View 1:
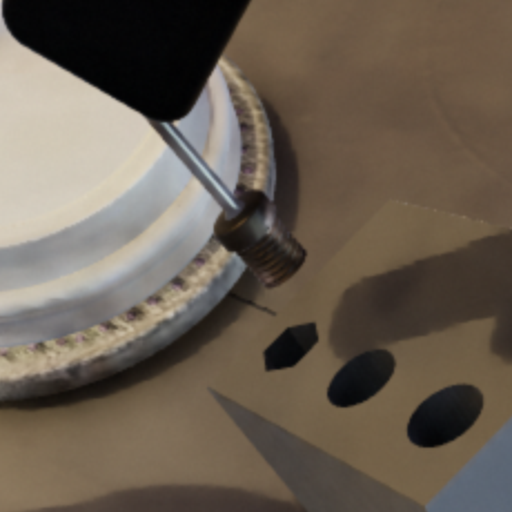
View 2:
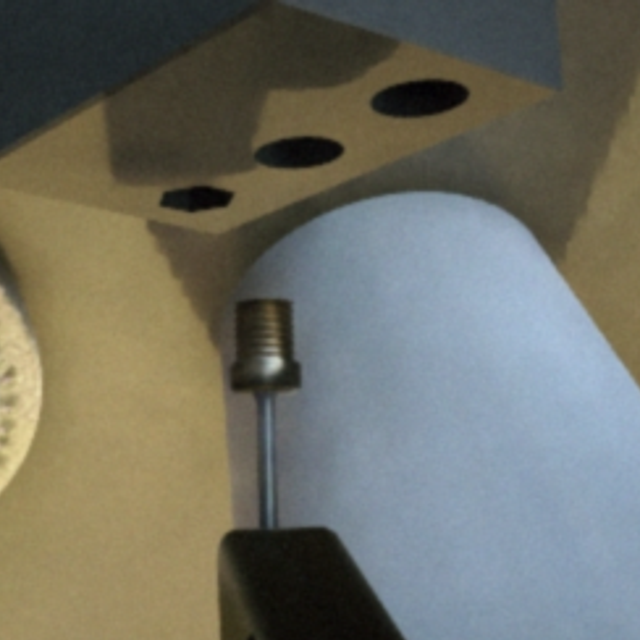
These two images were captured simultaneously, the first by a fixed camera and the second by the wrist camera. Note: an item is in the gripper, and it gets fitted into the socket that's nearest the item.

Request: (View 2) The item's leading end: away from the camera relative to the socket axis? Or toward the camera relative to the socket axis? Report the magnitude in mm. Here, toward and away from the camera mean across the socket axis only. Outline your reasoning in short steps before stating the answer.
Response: View 2: leading end at [263, 304], socket at [298, 153]
View 1: leading end at [284, 268], socket at [360, 378]
Let g be the gap along the axis, d the offset away from view 2's camera, and s the offset to the right in view 2
s ≈ -4.5 mm
In view 2 it looks 15.8 mm out along the axis: 0.94 g + 0.35 d = 15.8
In view 1 it looks 0.2 mm across the axis (right is positive): -0.87 d - 0.49 s = 0.2
Solving: g = 16.0 mm, d = 2.3 mm
=> Away, 2.3 mm

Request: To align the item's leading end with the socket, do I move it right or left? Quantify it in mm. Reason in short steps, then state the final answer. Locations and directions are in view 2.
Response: Leading end at [263, 304], socket at [298, 153]
Gap along the axis ≈ 16.0 mm
Pushed straight in, it lands at [257, 163]
Its miss has a component of 42.0 px left
Scale that way ≈ 9.33 px/mm
Offset = 42.0 / 9.33 = 4.5 mm
=> Right, 4.5 mm

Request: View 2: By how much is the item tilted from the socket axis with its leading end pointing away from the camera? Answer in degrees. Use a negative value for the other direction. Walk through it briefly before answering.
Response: Leading end at [263, 304]
20 mm back along its center line: [268, 489]
If it were straight, that would be at [271, 487]
The difference has a component of 3.1 px away from the camera
At about 1.53 px/mm, that's 3.1 / 1.53 = 2.0 mm
Its rear end leans asin(2.0 / 20) = 6° that way, so its leading end points toward the camera
=> -6

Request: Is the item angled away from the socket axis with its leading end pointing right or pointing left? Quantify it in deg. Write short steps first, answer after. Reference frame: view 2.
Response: Leading end at [263, 304]
20 mm back along its center line: [268, 489]
If it were straight, that would be at [271, 487]
The difference has a component of 4.2 px left
At about 9.62 px/mm, that's 4.2 / 9.62 = 0.4 mm
Its rear end leans asin(0.4 / 20) = 1° that way, so its leading end points right
=> Right, 1 deg

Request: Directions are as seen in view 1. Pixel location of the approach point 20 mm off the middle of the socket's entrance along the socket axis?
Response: [277, 261]

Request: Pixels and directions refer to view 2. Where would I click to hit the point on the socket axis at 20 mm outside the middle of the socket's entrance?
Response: [307, 332]

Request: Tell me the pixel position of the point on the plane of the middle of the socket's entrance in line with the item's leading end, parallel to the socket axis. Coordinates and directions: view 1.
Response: [349, 359]
